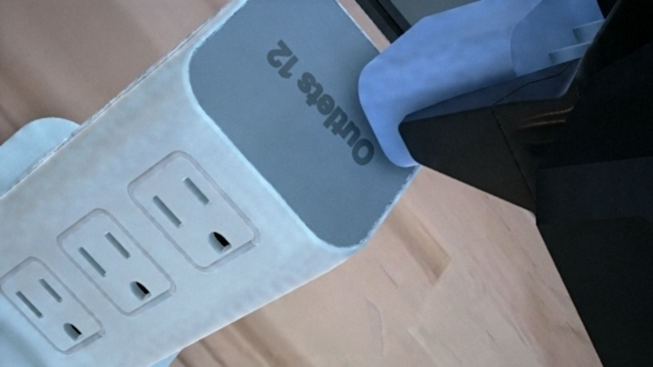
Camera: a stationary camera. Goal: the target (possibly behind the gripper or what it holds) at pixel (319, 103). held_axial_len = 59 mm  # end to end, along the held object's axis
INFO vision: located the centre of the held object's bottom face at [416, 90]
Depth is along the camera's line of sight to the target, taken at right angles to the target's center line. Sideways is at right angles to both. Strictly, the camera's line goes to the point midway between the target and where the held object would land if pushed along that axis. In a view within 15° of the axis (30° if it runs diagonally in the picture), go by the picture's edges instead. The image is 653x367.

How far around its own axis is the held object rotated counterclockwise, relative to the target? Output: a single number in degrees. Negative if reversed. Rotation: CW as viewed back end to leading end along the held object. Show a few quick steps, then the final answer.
Across its leading end, its midline runs from [393, 41] to [438, 137]
Matched to the target, that would run from [390, 44] to [441, 134]
So it's rolled about 6° clockwise
=> -6

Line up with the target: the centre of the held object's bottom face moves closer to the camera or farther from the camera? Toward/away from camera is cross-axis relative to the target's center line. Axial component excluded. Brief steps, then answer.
Leading end at [416, 90], target at [319, 103]
Gap along the axis ≈ 6.0 mm
Pushed straight on, it lands at [400, 100]
Its miss has a component of 69.9 px farther from the camera
Scale that way ≈ 2.77 px/mm
Offset = 69.9 / 2.77 = 25.2 mm
=> Closer

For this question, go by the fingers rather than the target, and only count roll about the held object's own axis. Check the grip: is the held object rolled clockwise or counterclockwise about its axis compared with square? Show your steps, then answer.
Across its leading end, its midline runs from [393, 41] to [438, 137]
Square in the fingers, that would run from [390, 44] to [441, 134]
So it's rolled about 7° clockwise
=> Clockwise

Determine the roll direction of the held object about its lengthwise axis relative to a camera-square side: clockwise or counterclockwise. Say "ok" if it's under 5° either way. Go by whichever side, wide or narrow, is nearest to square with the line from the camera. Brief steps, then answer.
Across its leading end, its midline runs from [393, 41] to [438, 137]
Square to the camera, that would run from [403, 36] to [429, 143]
So it's rolled about 18° counterclockwise
=> Counterclockwise

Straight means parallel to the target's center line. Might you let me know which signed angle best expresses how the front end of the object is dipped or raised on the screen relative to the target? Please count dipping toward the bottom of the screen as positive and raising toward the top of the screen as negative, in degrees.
-15°

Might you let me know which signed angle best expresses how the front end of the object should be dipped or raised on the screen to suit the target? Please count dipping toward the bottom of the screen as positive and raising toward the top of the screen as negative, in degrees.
+15°

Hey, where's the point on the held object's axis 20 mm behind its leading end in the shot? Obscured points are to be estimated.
[482, 73]

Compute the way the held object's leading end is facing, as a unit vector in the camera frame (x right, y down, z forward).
[-0.72, 0.14, 0.68]

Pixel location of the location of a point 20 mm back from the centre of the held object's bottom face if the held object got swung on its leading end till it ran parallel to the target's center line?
[473, 54]
